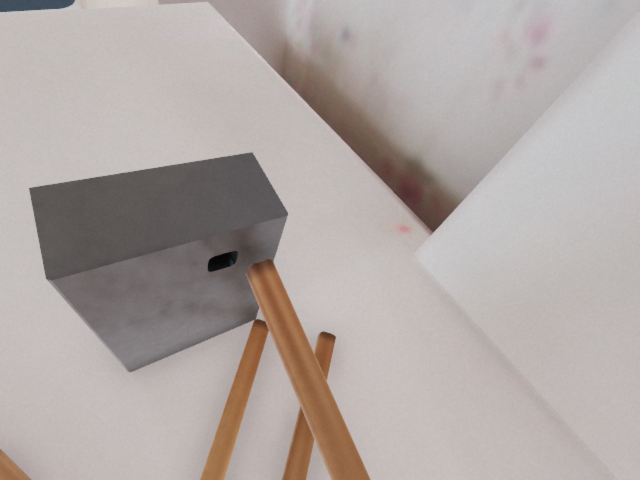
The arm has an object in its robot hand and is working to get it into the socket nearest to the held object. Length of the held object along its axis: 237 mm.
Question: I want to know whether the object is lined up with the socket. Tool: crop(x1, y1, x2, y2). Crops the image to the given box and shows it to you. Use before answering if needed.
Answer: crop(170, 210, 300, 340)
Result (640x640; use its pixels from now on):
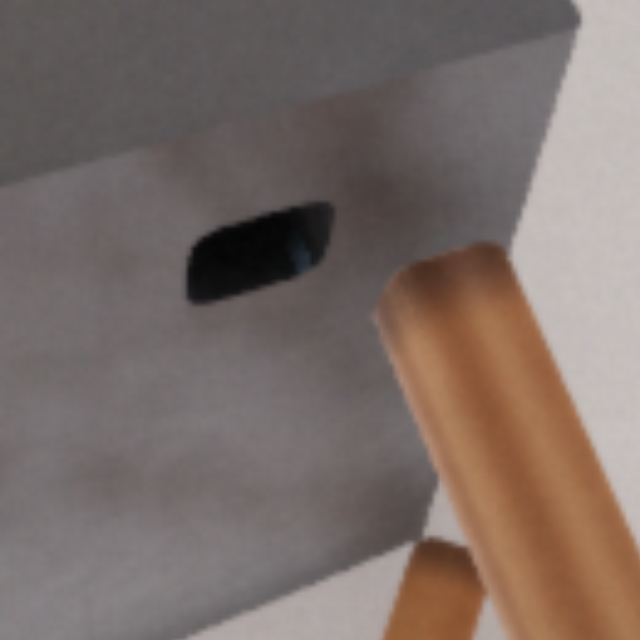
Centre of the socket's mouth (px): (260, 253)
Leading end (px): (434, 271)
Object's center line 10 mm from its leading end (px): (500, 425)
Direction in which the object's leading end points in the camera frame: [-0.43, -0.86, 0.26]
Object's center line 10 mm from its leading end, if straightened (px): (506, 416)
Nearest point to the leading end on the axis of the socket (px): (283, 304)
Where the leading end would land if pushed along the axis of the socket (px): (410, 224)
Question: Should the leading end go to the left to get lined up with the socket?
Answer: Yes
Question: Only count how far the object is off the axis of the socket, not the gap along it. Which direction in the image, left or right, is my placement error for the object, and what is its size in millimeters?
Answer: Right, 8.3 mm
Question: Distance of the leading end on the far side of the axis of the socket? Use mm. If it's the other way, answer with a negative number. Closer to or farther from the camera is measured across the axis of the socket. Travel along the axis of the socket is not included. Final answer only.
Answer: +4.7
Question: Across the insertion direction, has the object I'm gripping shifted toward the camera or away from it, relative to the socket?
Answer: It has shifted away from the camera.
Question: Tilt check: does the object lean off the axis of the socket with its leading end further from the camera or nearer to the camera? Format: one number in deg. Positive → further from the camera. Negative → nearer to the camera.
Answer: -8
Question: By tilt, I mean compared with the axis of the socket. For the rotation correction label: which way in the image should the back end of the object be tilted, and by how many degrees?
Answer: Right, 3°
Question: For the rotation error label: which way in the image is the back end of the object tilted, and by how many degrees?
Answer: Left, 3°
